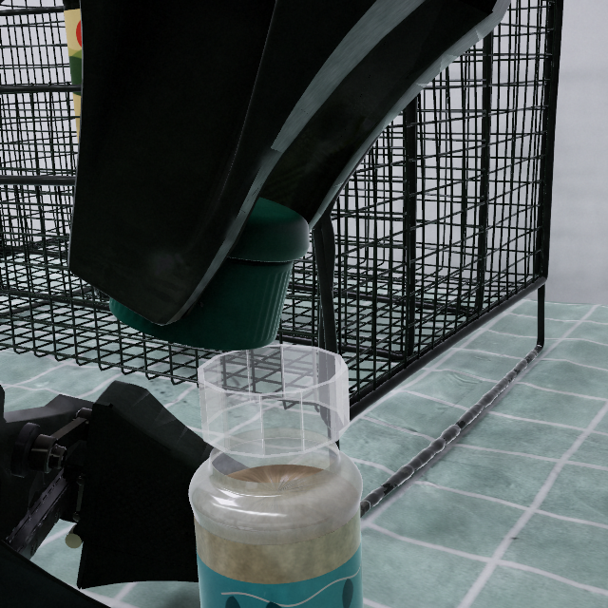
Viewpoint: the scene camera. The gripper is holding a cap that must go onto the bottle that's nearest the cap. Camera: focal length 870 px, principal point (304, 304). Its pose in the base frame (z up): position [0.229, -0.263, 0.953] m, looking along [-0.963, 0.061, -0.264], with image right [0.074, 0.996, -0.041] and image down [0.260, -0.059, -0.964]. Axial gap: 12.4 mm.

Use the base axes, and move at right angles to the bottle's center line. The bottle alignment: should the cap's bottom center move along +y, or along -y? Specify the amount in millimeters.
14.9 mm +y

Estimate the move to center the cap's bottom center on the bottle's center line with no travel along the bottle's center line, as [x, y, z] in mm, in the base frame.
[-4.2, 14.9, 0.0]

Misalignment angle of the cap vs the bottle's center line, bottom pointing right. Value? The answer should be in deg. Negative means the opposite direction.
-15

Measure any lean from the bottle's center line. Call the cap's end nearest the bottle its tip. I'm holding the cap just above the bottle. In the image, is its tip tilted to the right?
No

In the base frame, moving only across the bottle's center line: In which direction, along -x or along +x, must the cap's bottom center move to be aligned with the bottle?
-x

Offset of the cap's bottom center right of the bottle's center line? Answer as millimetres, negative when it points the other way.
-15.0

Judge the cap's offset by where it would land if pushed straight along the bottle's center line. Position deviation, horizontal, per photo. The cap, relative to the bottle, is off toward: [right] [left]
Left

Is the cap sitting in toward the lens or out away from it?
in

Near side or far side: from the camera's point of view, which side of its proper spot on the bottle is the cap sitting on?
Near side

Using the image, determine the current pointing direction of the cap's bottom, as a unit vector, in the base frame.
[-0.01, -0.26, -0.97]

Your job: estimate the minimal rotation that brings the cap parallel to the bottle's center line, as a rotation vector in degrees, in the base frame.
[15, -1, 0]

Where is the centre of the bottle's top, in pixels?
(271, 367)

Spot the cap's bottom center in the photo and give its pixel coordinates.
(193, 319)

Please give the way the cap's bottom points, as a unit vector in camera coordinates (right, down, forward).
[-0.22, 0.94, 0.25]

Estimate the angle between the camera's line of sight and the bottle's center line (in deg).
71

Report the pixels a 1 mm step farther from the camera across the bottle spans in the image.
1.6

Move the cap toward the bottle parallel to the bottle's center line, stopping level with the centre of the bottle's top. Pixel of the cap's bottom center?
(198, 379)
